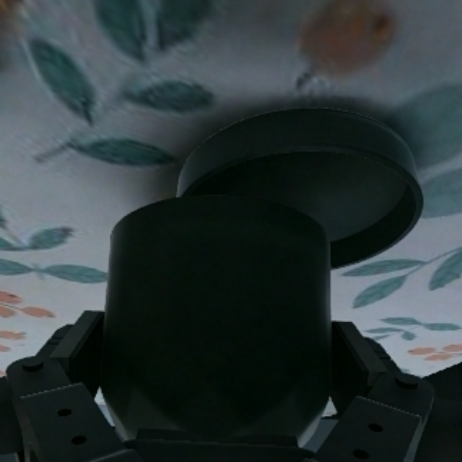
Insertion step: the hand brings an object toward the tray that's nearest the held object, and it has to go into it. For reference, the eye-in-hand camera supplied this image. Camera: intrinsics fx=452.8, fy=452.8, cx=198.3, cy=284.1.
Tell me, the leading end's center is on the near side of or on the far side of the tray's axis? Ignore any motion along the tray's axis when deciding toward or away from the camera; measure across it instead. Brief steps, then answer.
Leading end at (218, 253), tray at (292, 226)
Gap along the axis ≈ 9.0 mm
Pushed straight in, it lands at (219, 231)
Its miss has a component of 3.8 px to the far side
Scale that way ≈ 1.41 px/mm
Offset = 3.8 / 1.41 = 2.7 mm
Answer: far side
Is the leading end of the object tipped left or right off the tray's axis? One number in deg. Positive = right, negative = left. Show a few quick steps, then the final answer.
Leading end at (218, 253)
50 mm back along its center line: (214, 395)
If it were straight, that would be at (214, 394)
The difference has a component of 1.0 px left
At about 3.15 px/mm, that's 1.0 / 3.15 = 0.3 mm
Its tail end leans asin(0.3 / 50) = 0° that way
Answer: 0
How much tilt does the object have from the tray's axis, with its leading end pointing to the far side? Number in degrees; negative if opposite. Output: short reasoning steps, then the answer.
If it were straight, the object would be seen about 63° from end-on
It's seen about 65° from end-on
Its tail end leans 65 - 63 = 2° to the far side, so its leading end points to the near side
Answer: -2
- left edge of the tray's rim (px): (180, 228)
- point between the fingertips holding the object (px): (215, 340)
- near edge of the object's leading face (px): (207, 194)
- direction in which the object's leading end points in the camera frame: [0.05, -0.93, 0.36]
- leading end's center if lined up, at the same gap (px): (293, 248)
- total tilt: 2 deg
